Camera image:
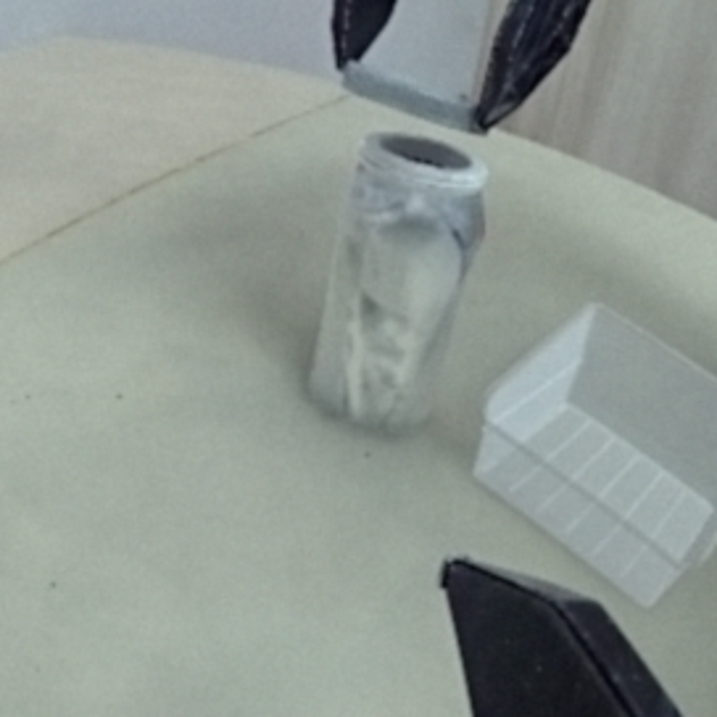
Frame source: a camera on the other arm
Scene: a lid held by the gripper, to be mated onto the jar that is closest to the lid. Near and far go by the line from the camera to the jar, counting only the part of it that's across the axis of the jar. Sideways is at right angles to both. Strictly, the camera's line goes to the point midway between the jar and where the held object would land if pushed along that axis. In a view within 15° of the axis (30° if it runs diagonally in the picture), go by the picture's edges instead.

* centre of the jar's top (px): (425, 151)
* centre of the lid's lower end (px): (414, 109)
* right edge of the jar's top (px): (487, 167)
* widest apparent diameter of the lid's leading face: 156 px
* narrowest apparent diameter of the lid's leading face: 12 px
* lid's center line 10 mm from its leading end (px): (423, 82)
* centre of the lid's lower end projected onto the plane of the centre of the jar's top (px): (406, 153)
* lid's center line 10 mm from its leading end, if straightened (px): (419, 82)

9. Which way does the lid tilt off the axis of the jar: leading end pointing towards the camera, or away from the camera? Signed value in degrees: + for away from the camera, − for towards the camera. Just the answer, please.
-8

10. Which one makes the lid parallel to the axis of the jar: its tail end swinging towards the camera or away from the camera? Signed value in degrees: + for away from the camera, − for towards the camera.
-8

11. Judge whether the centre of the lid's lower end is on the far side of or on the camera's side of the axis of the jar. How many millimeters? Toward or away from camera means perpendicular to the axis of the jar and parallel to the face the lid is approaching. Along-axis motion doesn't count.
Unclear from this view: somewhere between 21.0 mm to the camera's side and 6.0 mm to the camera's side. I'd look again from closer, or from another side.

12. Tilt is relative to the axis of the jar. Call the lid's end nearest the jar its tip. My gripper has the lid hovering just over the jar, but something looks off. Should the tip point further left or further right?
Further right.

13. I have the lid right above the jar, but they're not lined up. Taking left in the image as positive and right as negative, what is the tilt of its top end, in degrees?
-6°
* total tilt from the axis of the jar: 10°
